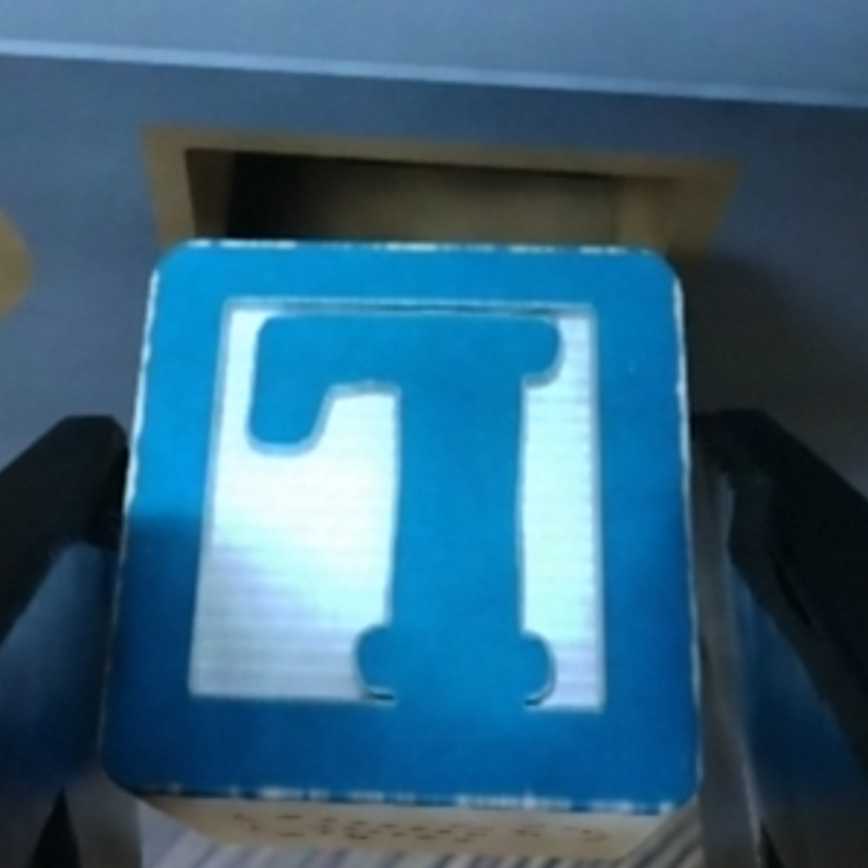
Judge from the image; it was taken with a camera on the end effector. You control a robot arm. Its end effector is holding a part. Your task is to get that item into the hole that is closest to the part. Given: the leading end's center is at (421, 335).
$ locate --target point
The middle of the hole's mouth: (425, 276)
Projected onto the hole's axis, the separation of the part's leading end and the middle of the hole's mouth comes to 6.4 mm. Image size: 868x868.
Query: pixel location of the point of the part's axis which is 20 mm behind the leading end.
(411, 646)
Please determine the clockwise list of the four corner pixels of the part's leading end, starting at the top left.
(160, 235), (674, 244), (627, 413), (228, 404)
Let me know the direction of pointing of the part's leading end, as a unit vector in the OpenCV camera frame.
[0.04, -0.88, 0.47]
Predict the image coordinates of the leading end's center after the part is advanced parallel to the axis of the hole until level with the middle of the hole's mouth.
(425, 249)
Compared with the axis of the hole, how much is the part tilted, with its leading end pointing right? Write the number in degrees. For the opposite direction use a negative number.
-0.6
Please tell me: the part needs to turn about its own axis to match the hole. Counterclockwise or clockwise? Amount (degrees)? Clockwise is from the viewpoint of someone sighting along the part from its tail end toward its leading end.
4.6° clockwise
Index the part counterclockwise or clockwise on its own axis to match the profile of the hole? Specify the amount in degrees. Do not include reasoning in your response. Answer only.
4.6° clockwise
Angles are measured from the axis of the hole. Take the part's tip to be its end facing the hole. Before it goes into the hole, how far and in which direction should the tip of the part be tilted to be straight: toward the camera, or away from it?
3.3° away from the camera
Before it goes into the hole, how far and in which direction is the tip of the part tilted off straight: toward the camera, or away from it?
3.3° toward the camera
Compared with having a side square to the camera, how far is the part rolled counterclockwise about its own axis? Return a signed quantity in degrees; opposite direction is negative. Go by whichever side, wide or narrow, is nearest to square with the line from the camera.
2.2
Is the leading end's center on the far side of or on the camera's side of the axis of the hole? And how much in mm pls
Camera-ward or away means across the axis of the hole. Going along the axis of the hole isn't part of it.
4.1 mm to the camera's side
